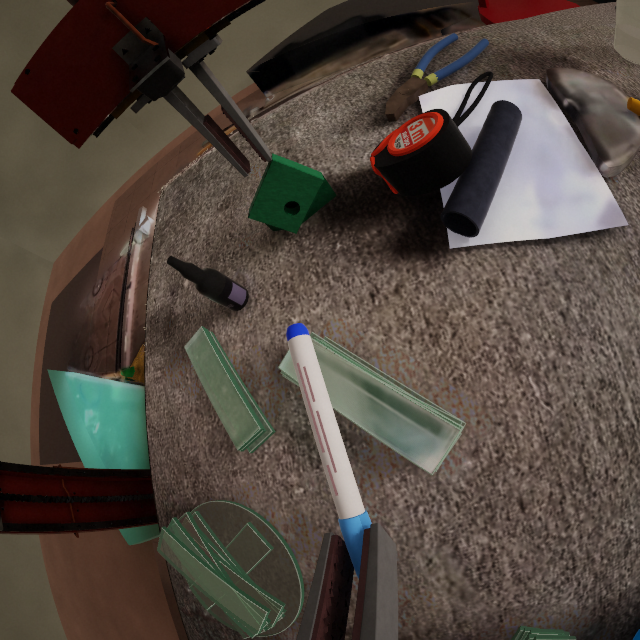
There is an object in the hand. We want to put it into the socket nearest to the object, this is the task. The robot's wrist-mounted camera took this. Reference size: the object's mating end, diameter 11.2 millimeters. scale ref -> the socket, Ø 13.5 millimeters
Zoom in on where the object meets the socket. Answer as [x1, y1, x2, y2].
[190, 170, 480, 460]
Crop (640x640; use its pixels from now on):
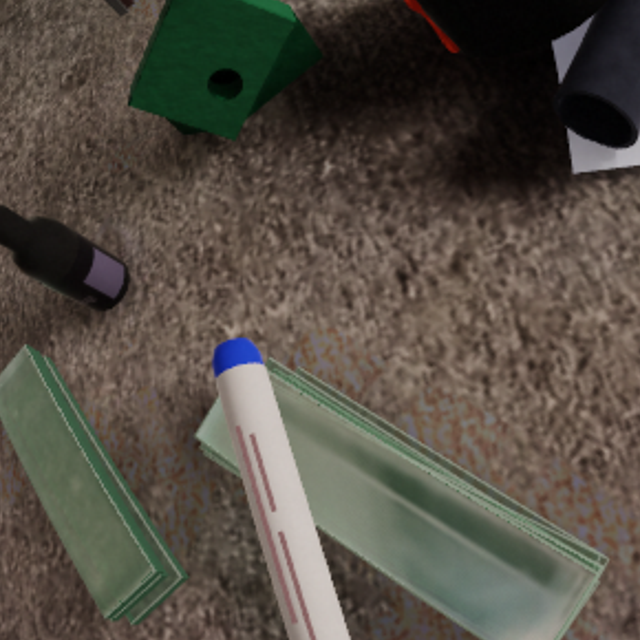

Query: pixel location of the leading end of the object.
[230, 340]

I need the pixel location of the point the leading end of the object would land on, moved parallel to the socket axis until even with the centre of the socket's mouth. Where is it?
[207, 78]

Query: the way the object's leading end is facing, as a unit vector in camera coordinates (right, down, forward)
[-0.28, -0.86, 0.42]

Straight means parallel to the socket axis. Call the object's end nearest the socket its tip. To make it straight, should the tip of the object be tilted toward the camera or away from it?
The tip should be tilted 20° away from the camera.

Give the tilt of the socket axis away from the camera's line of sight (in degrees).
24°

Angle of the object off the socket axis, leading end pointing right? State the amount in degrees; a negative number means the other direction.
-9

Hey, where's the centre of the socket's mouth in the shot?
[225, 84]

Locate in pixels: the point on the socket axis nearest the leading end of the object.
[260, 348]

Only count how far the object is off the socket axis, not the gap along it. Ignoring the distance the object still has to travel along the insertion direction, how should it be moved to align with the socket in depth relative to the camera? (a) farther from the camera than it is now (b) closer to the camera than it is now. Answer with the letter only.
a

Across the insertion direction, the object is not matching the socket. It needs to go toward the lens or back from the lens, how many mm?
Back from the lens, 3.5 mm.

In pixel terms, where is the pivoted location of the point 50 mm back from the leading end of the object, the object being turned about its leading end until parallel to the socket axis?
[251, 539]

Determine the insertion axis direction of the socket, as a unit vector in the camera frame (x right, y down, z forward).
[-0.12, -0.69, 0.71]
